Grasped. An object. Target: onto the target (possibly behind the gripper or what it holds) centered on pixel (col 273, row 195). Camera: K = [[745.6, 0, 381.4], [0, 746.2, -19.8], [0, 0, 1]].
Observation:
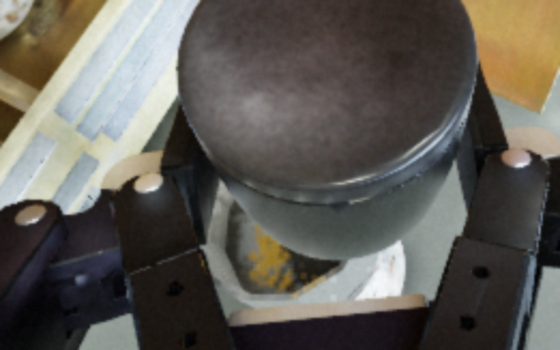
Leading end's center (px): [341, 156]
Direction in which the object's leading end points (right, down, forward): [0.02, 0.62, 0.78]
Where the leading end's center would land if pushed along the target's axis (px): [344, 163]
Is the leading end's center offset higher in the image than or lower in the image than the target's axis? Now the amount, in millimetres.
7.7 mm higher
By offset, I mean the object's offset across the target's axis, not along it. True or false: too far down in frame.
False
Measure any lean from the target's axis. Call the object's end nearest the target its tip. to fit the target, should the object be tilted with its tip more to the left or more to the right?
right
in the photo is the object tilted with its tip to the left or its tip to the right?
left
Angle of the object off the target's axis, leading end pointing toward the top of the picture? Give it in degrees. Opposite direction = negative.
-10
